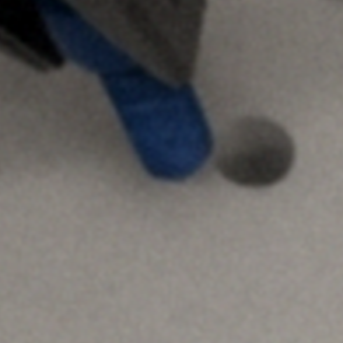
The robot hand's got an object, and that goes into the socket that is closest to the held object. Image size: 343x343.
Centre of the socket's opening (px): (253, 151)
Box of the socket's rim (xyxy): [211, 115, 293, 186]
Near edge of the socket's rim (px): (253, 187)
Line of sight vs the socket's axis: 33 deg
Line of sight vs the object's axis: 40 deg
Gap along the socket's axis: 3.5 mm
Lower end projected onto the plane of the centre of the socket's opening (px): (177, 166)
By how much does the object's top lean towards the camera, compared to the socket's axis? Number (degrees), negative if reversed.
-5
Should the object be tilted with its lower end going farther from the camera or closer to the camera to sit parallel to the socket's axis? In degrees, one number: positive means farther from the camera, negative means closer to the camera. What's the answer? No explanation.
5
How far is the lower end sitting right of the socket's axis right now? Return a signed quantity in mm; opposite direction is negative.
-8.3
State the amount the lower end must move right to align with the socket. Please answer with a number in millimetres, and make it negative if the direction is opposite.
8.3
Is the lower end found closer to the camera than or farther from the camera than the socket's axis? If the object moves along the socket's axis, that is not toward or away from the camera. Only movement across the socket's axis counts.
Closer
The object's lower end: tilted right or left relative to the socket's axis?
Right
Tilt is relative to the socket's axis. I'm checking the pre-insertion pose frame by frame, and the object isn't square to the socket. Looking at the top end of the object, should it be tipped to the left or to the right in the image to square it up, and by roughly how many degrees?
To the right, about 15°
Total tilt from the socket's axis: 15 deg
